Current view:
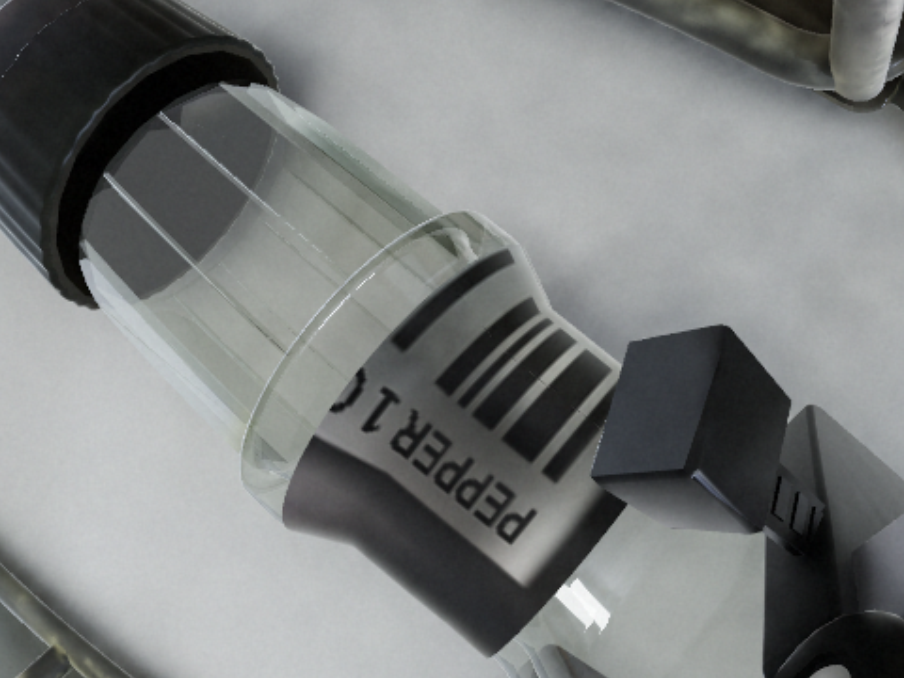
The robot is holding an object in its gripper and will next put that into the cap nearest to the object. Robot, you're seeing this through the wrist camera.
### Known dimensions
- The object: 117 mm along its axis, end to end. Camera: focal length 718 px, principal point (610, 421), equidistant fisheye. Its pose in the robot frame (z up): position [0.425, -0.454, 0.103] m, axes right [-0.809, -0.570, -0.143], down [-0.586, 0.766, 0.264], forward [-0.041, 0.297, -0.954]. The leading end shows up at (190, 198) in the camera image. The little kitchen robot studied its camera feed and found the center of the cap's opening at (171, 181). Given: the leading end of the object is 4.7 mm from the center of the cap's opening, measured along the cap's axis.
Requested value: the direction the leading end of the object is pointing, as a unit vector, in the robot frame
[1.00, -0.05, -0.04]

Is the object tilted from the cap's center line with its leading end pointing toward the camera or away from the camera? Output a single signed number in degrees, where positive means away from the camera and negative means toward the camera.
1

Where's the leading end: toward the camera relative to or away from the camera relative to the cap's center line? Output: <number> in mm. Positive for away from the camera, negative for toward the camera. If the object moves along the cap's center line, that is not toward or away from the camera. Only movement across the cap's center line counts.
0
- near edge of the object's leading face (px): (121, 142)
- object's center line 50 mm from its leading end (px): (460, 435)
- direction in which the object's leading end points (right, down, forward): [-0.78, -0.63, -0.02]
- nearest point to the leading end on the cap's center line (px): (192, 197)
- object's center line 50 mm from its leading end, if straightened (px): (475, 417)
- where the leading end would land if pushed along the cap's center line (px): (169, 182)
